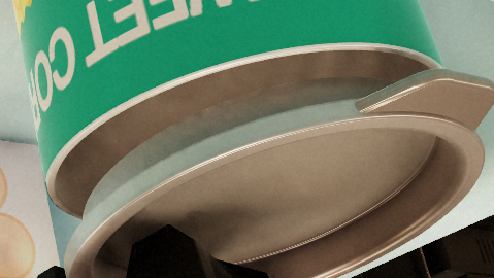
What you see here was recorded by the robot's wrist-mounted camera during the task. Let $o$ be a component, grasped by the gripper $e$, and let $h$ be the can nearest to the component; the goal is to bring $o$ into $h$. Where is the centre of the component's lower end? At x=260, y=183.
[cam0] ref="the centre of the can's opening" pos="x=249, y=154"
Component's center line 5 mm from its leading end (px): x=270, y=213
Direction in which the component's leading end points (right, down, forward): [-0.27, -0.86, 0.44]
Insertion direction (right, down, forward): [-0.23, -0.91, 0.36]
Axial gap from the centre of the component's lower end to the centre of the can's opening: 3.7 mm
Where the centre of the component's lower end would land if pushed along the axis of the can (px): x=254, y=161
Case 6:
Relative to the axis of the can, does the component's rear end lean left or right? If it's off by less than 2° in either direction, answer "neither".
Right
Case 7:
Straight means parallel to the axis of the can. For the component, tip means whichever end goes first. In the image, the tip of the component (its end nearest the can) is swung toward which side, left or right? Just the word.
left
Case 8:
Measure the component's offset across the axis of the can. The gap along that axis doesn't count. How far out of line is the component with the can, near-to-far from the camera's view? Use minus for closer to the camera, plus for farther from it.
+3.5 mm
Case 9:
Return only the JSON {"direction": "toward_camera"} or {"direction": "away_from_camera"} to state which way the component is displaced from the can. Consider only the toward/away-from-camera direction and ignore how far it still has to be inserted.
{"direction": "away_from_camera"}
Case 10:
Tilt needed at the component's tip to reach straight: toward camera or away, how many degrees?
Toward, 5°
